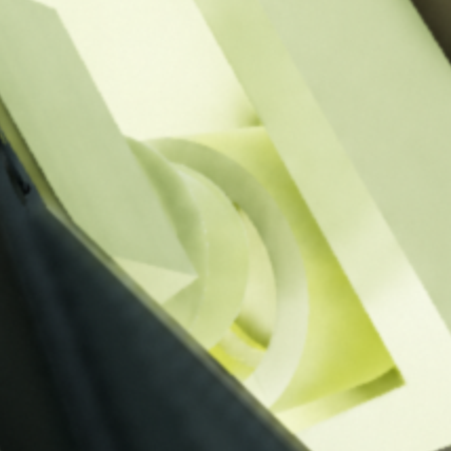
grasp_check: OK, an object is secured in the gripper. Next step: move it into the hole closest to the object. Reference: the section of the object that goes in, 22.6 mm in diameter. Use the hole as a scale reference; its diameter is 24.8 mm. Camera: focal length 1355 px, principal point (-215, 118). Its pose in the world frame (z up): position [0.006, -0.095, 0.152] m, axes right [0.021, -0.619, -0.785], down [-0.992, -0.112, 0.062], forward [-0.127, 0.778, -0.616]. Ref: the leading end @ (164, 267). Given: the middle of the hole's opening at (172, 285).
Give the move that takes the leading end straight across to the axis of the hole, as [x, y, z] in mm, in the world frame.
[-3.2, 2.8, 0.0]

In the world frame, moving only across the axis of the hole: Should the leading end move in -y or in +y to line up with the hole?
+y

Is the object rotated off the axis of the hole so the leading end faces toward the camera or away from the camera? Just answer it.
away

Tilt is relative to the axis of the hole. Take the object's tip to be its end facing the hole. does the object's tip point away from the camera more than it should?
yes

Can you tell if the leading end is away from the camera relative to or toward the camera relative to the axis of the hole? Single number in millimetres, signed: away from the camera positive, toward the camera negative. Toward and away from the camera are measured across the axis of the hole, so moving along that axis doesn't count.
-3.8

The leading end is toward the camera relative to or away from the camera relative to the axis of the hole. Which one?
toward

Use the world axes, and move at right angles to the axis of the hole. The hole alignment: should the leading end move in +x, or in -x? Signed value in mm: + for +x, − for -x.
-3.2

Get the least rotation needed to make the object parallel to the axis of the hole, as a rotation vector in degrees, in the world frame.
[1, -16, 0]

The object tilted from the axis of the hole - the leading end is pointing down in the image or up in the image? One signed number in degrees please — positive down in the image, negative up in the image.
+15

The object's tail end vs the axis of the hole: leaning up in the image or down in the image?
up

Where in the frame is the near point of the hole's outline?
(271, 264)

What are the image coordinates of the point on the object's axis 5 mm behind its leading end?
(136, 260)

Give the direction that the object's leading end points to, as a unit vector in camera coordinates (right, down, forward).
[0.76, 0.21, 0.62]

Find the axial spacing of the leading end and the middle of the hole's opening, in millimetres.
5.4 mm

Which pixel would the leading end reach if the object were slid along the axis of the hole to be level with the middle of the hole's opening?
(196, 261)
